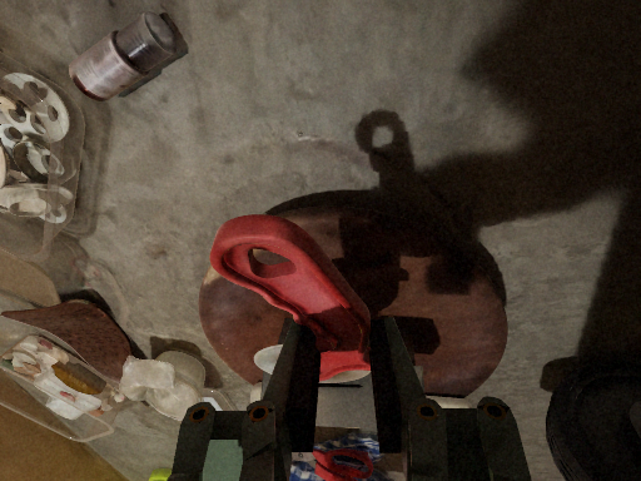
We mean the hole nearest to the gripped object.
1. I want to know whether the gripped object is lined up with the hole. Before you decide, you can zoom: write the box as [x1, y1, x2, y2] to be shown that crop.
[110, 121, 470, 481]
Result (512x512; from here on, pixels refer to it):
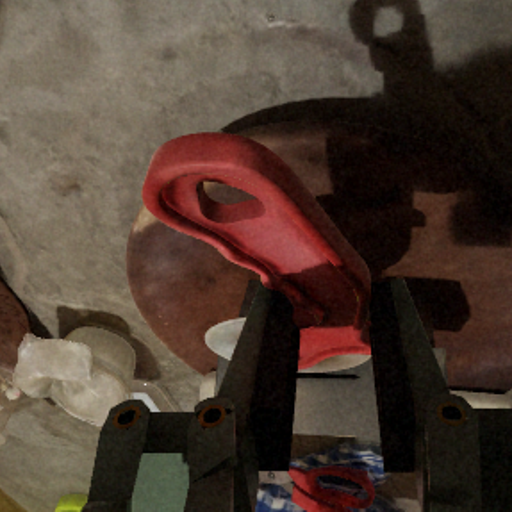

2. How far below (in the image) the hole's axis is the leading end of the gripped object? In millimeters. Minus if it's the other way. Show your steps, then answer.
Leading end at [295, 372], hole at [299, 375]
Gap along the axis ≈ 4.3 mm
Pushed straight in, it lands at [296, 372]
Its miss has a component of 3.1 px toward the top of the picture
Scale that way ≈ 2.23 px/mm
Offset = 3.1 / 2.23 = 1.4 mm
=> -1.4

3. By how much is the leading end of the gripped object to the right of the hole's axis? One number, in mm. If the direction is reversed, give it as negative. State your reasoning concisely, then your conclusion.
Leading end at [295, 372], hole at [299, 375]
Gap along the axis ≈ 4.3 mm
Pushed straight in, it lands at [296, 372]
Its miss has a component of 3.0 px to the left
Scale that way ≈ 2.04 px/mm
Offset = 3.0 / 2.04 = 1.5 mm
=> -1.5

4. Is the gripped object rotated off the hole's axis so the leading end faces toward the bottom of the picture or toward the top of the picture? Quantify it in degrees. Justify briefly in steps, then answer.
Leading end at [295, 372]
50 mm back along its center line: [284, 337]
If it were straight, that would be at [284, 372]
The difference has a component of 35.2 px toward the top of the picture
At about 2.75 px/mm, that's 35.2 / 2.75 = 12.8 mm
Its back end leans asin(12.8 / 50) = 15° that way, so its leading end points toward the bottom of the picture
=> 15° down
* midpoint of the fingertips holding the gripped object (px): [332, 312]
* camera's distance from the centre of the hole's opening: 25.3 cm
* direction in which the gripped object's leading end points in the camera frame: [0.08, 0.61, 0.79]
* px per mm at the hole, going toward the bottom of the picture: 2.2
